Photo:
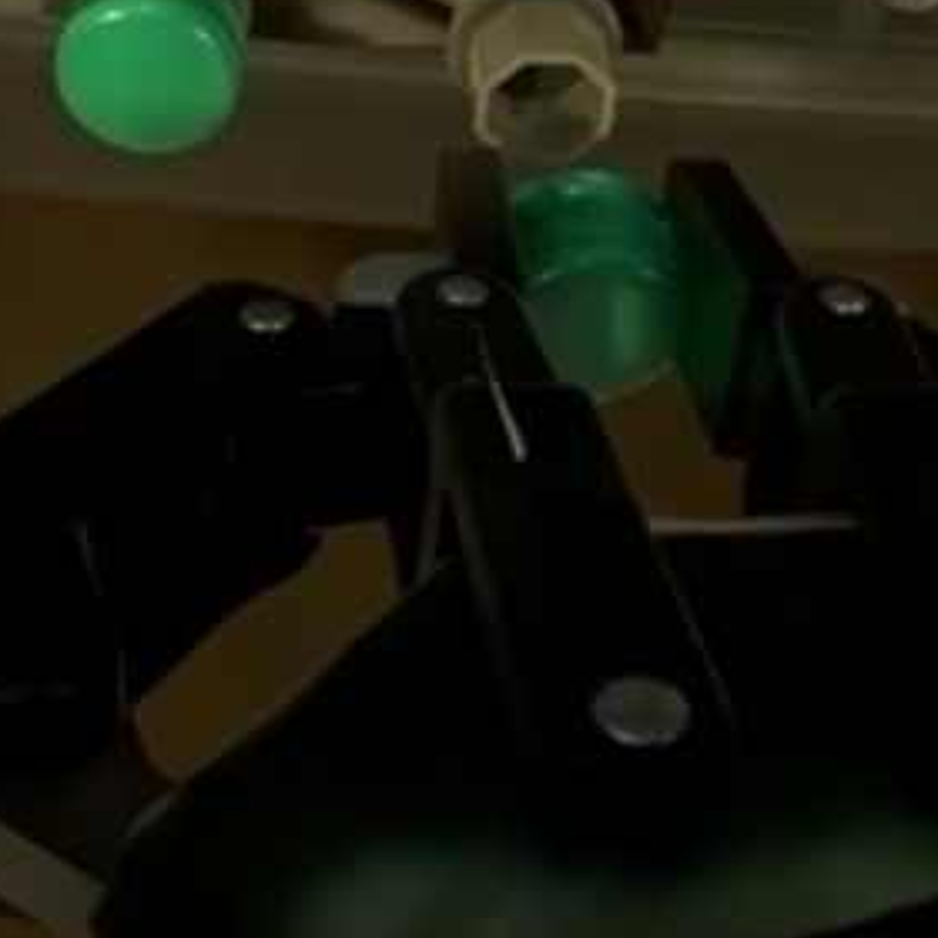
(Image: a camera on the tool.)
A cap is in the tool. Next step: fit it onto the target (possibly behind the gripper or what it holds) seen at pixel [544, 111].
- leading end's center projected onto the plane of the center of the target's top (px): (555, 144)

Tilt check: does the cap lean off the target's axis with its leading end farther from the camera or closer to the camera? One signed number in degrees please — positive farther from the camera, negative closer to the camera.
1.6
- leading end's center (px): (572, 244)
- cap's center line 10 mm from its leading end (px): (581, 298)

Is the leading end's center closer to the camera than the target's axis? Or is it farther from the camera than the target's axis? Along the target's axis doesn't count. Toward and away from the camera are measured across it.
farther

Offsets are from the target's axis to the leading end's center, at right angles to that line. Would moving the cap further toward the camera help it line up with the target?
Yes
